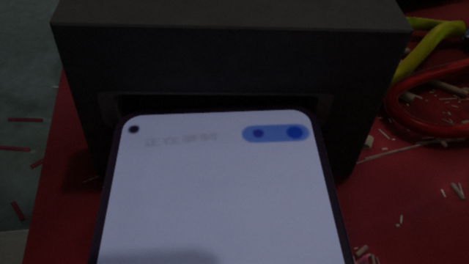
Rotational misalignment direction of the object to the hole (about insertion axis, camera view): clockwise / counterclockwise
counterclockwise

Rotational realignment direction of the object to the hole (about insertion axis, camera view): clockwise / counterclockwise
clockwise

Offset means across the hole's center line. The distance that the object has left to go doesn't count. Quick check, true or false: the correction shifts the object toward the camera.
True

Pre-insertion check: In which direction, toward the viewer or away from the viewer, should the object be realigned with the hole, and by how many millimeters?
Toward the viewer, 2.2 mm

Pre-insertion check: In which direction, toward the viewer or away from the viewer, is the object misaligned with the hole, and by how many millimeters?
Away from the viewer, 2.2 mm
